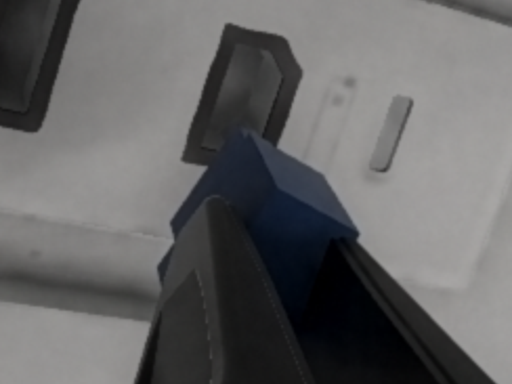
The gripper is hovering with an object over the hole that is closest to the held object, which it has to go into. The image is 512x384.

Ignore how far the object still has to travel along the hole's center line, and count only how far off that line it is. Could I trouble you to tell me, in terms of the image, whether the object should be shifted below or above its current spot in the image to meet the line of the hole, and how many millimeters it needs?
Above, 3.2 mm
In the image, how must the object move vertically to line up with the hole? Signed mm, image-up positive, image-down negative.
+3.2 mm
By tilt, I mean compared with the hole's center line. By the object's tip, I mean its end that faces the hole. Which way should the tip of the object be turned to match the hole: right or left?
Left
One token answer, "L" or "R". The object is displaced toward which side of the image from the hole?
L
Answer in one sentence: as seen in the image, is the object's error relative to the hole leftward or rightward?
Its error is leftward.
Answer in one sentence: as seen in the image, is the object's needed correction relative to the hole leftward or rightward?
Its needed correction is rightward.
